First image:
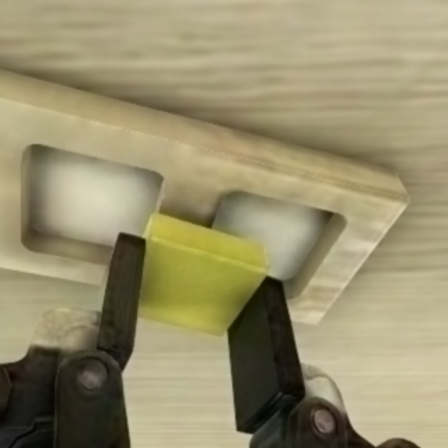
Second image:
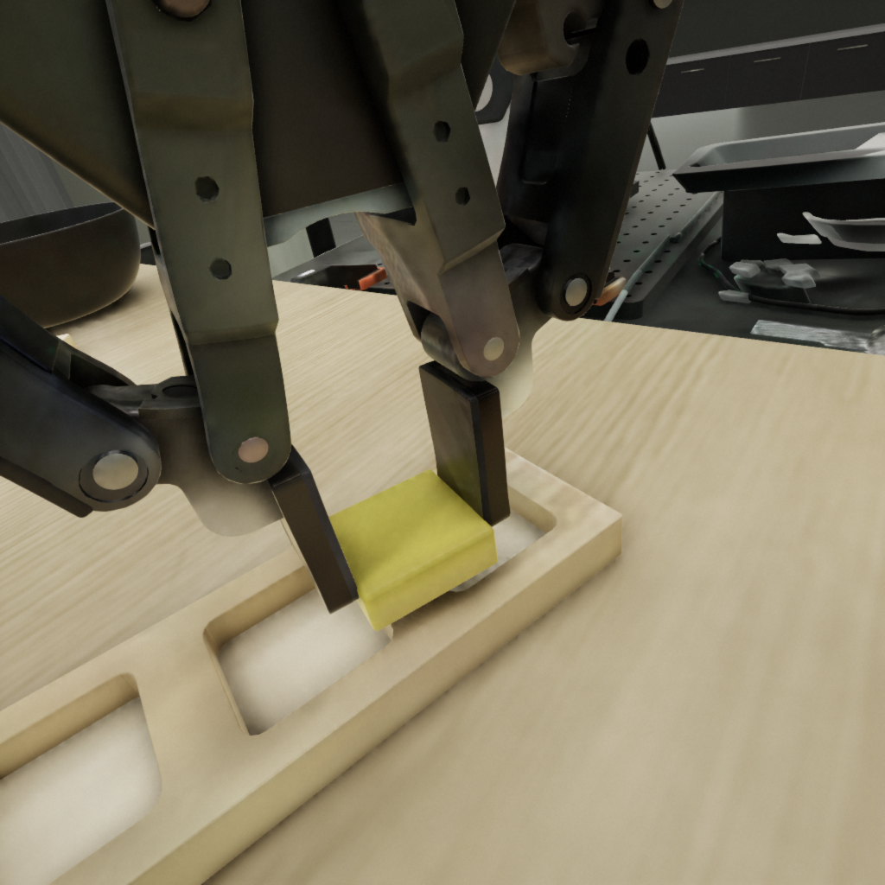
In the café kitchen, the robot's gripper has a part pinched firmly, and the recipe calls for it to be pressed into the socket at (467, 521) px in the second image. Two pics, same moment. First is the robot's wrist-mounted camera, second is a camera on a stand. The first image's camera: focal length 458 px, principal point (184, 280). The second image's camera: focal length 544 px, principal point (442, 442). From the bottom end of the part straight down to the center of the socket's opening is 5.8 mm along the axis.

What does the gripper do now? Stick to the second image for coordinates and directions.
Twist the part 5.8° counterclockwise, as seen from its back end. Move the part 16.0 mm right and 14.6 mm away from the camera. Then push it straight in.
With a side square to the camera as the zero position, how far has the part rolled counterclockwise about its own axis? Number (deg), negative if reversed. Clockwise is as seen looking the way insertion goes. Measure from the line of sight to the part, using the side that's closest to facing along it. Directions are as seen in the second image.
+16.8
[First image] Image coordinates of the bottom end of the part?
(190, 265)
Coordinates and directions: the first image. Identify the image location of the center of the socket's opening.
(265, 251)
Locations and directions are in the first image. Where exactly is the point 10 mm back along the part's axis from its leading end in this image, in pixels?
(190, 291)
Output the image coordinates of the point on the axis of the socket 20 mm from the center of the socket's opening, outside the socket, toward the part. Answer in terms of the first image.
(274, 304)
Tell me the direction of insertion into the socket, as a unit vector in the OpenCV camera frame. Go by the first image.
[0.01, -0.72, 0.70]
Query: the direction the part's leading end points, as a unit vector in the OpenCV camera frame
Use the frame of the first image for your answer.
[0.01, -0.72, 0.70]
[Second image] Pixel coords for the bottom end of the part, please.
(410, 558)
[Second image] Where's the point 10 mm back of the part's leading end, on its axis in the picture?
(402, 527)
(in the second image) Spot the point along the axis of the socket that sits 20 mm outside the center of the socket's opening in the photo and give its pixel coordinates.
(456, 461)
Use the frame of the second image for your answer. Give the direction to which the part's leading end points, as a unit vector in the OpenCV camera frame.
[0.15, 0.82, 0.55]
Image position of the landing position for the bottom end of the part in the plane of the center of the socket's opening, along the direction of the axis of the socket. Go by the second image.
(414, 574)
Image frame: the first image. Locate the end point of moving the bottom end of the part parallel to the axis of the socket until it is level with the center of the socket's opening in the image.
(190, 251)
